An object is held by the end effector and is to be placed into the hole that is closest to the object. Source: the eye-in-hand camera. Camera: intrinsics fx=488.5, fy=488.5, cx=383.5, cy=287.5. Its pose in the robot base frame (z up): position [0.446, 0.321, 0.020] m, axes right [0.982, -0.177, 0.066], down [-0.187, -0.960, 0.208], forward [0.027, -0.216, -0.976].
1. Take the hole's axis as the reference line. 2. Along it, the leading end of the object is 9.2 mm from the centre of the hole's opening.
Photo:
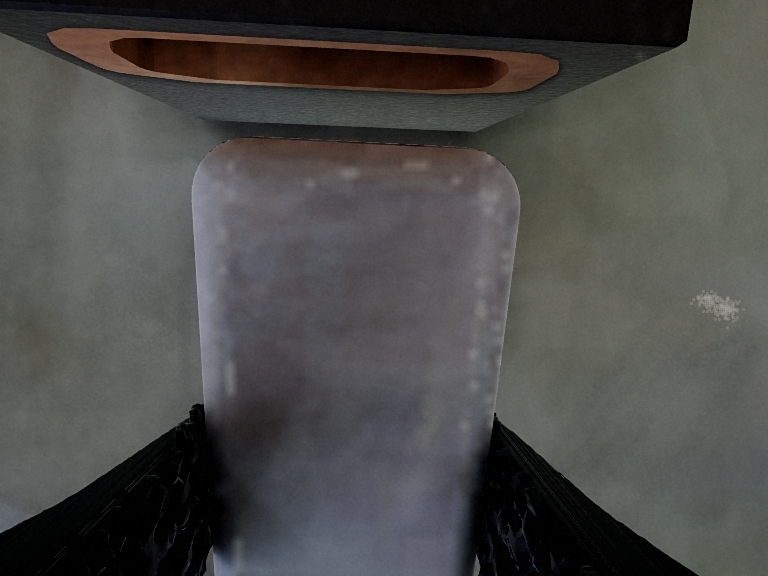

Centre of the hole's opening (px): (318, 69)
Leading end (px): (360, 141)
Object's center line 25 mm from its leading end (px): (355, 296)
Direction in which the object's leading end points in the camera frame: [0.05, -0.96, -0.28]
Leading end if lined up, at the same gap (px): (317, 137)
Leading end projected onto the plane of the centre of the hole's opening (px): (362, 77)
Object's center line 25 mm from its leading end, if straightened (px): (356, 299)
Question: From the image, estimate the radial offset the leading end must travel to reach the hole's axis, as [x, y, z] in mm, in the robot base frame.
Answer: [-6.1, 1.3, 4.3]
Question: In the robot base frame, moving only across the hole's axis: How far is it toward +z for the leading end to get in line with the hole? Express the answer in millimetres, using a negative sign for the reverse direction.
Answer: 4
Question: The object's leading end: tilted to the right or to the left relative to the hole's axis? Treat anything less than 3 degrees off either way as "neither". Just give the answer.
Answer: neither
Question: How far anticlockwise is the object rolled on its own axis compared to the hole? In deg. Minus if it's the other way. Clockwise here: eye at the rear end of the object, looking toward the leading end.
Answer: 2
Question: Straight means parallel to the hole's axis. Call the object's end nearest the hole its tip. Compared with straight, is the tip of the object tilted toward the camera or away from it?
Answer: The tip is tilted 5° toward the camera.
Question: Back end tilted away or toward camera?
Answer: away
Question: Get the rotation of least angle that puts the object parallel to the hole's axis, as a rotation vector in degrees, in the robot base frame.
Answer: [-4, 1, 1]
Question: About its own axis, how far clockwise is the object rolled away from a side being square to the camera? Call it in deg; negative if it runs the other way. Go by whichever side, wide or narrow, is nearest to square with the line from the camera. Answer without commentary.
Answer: -1
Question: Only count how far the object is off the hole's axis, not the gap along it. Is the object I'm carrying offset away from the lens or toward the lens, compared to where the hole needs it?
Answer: It's offset away from the lens.
